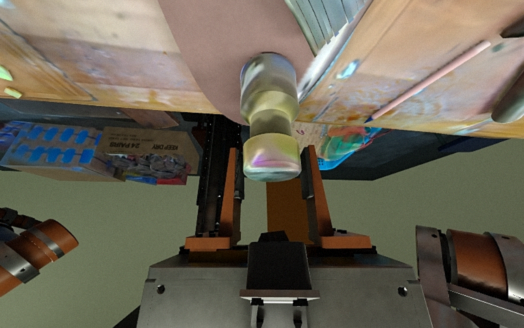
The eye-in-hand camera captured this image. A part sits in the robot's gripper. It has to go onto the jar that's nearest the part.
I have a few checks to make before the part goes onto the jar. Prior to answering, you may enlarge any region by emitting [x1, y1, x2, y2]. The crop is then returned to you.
[220, 100, 320, 200]
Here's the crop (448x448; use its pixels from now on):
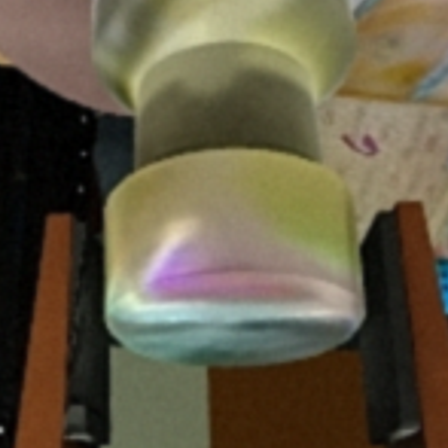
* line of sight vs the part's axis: 63°
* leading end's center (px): (229, 219)
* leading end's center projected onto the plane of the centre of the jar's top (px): (227, 177)
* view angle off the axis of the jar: 61°
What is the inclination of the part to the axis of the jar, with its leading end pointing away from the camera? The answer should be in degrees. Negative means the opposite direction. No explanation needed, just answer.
0
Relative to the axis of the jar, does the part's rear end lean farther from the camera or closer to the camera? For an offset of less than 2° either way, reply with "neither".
neither
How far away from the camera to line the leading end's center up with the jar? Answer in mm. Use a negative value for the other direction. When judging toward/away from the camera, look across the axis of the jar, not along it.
5
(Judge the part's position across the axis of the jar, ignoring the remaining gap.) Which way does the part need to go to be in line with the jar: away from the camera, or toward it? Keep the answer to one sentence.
It needs to go away from the camera.
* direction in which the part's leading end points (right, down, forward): [-0.01, -0.93, 0.37]
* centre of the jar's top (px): (229, 191)
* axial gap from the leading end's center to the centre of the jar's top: 9 mm
